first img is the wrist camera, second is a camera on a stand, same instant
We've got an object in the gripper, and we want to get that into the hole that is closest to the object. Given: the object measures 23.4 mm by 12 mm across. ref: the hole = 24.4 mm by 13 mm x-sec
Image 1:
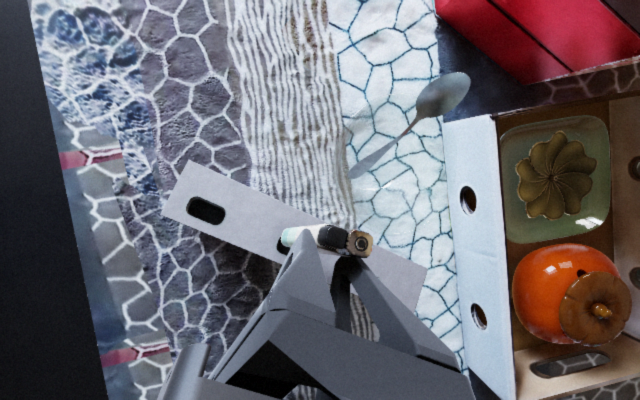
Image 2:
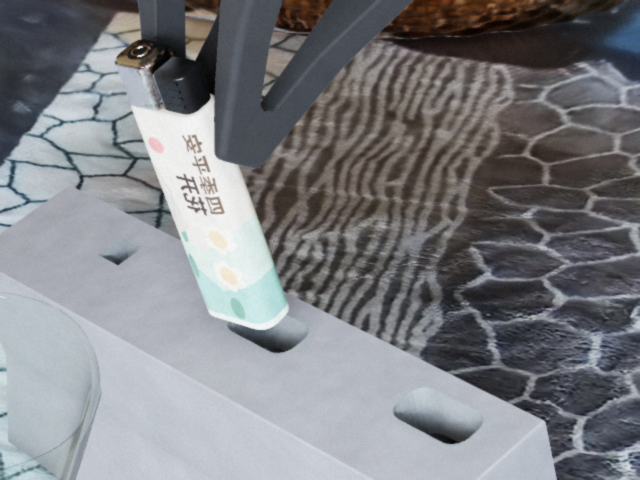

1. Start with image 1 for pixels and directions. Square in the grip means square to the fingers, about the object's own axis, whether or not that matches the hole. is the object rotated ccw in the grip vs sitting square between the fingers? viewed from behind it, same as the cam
yes
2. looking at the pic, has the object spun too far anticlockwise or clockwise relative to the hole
anticlockwise
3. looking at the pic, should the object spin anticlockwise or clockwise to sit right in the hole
clockwise
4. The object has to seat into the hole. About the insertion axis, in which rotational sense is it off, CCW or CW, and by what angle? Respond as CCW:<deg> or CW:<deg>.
CCW:7.3
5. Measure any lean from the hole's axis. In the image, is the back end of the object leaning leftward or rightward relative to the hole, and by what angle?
Rightward, 3.7°
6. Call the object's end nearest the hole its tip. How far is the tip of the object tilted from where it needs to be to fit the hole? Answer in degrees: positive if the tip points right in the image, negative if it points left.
-3.7°
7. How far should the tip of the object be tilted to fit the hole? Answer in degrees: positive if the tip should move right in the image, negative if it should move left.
+3.7°
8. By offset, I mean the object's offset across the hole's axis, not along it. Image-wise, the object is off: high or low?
High
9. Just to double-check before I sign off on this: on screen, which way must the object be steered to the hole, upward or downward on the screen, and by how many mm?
Downward, 5.6 mm
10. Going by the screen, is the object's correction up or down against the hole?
The correction is down on the screen.
